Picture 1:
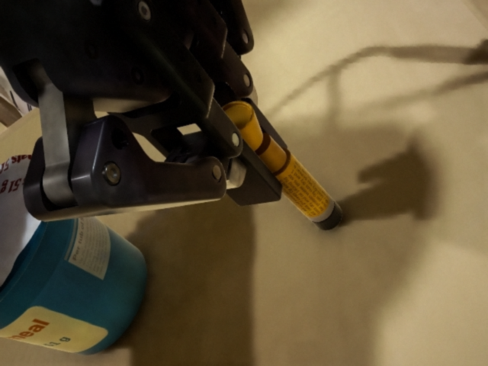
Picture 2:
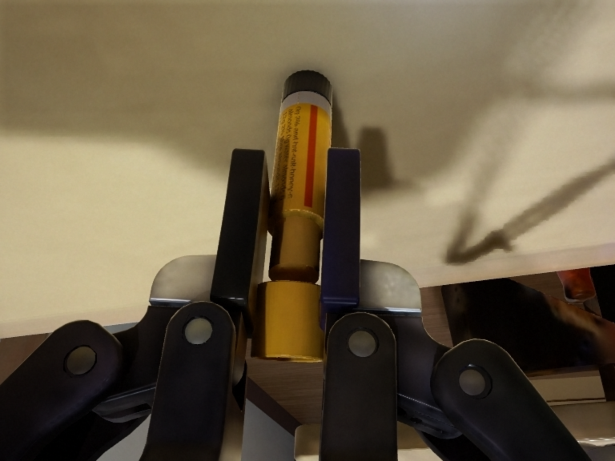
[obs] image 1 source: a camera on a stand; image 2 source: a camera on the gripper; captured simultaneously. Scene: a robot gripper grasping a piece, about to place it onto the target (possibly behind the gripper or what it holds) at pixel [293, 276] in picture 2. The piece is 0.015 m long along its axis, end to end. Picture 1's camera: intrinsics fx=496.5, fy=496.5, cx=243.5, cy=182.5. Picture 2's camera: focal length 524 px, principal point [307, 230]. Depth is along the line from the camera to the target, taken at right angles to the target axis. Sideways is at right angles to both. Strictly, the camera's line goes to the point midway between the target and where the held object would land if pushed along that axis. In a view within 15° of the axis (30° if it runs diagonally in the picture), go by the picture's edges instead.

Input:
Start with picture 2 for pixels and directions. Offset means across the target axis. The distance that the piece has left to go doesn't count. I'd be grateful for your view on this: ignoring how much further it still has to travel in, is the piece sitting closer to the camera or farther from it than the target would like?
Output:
closer

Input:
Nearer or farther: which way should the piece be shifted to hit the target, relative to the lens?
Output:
Farther

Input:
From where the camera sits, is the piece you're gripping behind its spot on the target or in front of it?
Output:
In front

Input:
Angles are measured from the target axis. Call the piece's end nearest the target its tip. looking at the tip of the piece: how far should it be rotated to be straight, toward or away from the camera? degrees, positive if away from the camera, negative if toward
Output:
+18.6°
